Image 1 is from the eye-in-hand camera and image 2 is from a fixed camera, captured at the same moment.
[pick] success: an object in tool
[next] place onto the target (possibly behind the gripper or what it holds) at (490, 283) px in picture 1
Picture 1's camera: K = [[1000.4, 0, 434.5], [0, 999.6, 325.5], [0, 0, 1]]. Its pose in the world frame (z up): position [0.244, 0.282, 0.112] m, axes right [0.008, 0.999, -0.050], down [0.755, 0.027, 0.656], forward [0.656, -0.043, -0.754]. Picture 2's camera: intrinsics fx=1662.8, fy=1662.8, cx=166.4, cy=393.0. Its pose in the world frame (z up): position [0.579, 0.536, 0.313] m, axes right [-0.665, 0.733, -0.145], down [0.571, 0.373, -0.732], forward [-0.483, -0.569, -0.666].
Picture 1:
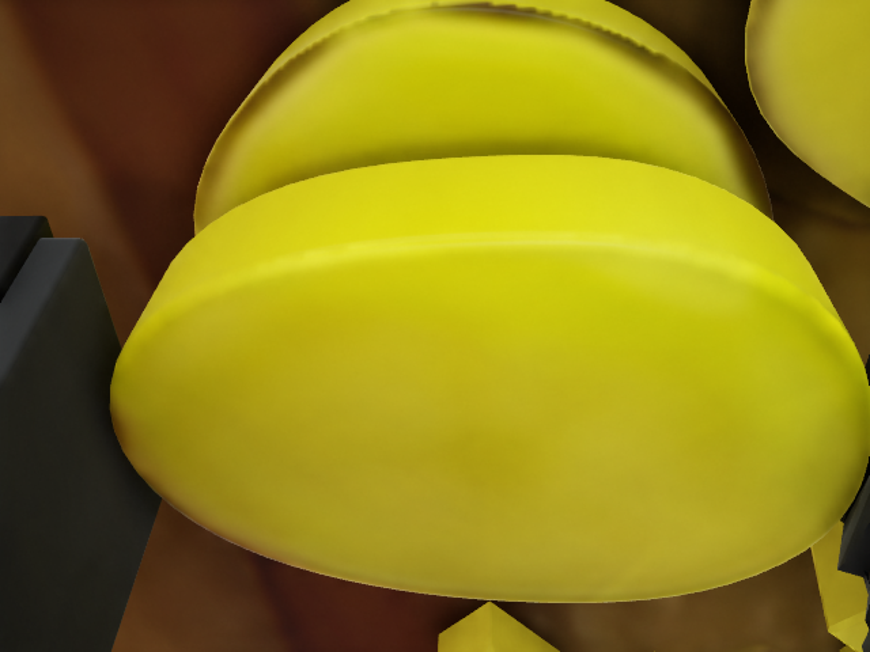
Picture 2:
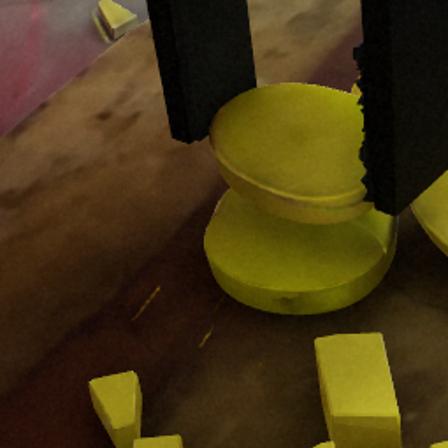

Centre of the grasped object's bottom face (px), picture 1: (490, 356)
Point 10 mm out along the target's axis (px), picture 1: (489, 352)
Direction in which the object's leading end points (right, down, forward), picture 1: [0.04, -0.71, 0.70]
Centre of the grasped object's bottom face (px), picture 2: (305, 166)
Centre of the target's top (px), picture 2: (299, 223)
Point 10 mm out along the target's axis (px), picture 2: (296, 194)
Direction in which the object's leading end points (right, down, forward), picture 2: [0.19, 0.68, 0.71]
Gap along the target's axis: 16 mm
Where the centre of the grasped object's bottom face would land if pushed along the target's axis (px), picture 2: (311, 214)
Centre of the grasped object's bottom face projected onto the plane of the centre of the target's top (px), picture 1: (492, 240)
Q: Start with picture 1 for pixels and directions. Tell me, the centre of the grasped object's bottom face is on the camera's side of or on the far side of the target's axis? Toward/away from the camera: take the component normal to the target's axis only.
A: Camera's side
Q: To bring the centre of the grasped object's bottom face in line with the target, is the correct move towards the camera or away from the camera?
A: Away
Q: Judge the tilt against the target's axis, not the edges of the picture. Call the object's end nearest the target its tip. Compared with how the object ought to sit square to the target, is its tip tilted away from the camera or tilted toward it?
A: Toward it
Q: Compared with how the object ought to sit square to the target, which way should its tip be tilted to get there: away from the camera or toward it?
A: Away from the camera
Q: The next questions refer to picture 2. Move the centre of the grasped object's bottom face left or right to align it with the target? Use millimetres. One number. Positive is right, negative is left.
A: -4
